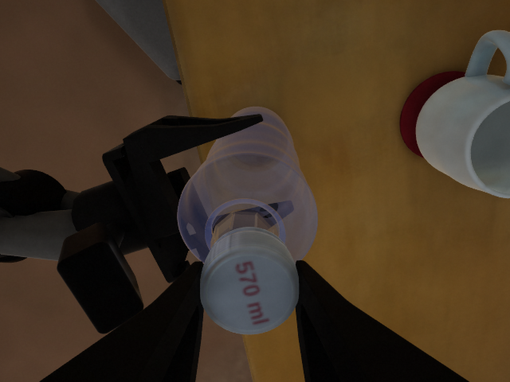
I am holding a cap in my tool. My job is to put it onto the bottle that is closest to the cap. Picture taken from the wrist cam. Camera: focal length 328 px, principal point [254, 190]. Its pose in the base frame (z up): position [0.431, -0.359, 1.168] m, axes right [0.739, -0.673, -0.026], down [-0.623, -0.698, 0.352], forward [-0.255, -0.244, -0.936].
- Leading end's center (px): [249, 266]
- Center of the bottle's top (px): [242, 255]
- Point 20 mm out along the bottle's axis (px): [238, 286]
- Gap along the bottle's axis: 9.9 mm
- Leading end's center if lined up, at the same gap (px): [240, 270]
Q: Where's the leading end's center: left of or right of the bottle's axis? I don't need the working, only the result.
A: Right
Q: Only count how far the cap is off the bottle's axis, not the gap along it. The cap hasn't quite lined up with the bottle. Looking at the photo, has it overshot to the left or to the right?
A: It has overshot to the right.
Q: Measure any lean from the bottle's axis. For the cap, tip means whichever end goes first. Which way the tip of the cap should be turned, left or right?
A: It should be turned to the right.
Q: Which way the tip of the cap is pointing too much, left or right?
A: It points too much to the left.
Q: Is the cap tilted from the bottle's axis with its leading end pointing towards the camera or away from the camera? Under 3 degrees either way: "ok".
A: Away
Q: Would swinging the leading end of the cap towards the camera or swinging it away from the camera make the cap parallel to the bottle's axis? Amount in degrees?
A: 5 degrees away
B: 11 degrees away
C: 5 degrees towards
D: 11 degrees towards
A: C
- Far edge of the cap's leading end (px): [245, 303]
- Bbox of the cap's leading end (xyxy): [206, 226, 291, 302]
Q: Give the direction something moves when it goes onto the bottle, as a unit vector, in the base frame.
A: [0.00, 0.00, -1.00]
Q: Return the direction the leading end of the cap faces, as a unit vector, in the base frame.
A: [-0.10, -0.03, -0.99]
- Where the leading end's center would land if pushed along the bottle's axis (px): [250, 252]
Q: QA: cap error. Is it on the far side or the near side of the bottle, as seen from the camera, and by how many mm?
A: Near side, 2.1 mm
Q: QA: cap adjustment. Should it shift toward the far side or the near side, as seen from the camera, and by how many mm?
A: Far side, 2.1 mm
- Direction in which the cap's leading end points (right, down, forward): [-0.03, -0.27, 0.96]
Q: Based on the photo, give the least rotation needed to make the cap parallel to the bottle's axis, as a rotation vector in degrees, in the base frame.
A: [2, -6, 0]
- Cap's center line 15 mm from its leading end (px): [249, 288]
